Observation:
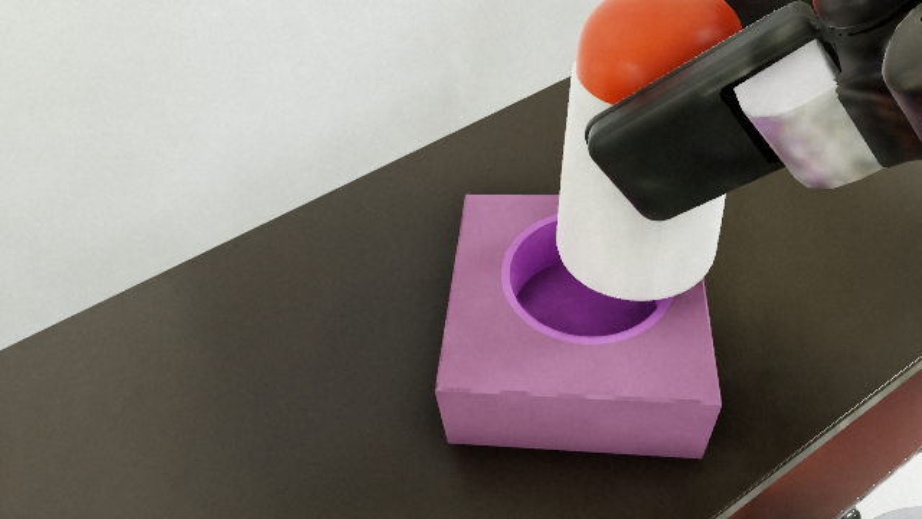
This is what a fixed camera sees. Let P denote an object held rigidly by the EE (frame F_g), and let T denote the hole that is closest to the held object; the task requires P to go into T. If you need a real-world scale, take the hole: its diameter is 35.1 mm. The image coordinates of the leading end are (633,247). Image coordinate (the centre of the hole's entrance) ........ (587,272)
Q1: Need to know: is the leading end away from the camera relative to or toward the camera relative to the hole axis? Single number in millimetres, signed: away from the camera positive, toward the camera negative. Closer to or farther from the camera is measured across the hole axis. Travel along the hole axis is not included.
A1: 6
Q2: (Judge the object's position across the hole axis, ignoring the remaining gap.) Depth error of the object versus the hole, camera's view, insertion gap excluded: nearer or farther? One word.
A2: farther
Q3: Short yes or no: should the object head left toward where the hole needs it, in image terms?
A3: Yes
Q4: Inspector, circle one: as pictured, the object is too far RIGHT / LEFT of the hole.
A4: Right
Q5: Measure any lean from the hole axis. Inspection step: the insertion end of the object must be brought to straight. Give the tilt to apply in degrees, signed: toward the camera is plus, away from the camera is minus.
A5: -3°
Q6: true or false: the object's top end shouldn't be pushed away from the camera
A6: true
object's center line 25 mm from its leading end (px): (644,158)
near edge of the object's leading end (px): (629,304)
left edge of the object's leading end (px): (558,240)
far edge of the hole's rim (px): (594,216)
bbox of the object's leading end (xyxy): [557, 197, 712, 304]
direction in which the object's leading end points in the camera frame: [0.09, 0.69, 0.72]
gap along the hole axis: 3 mm
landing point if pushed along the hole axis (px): (632,257)
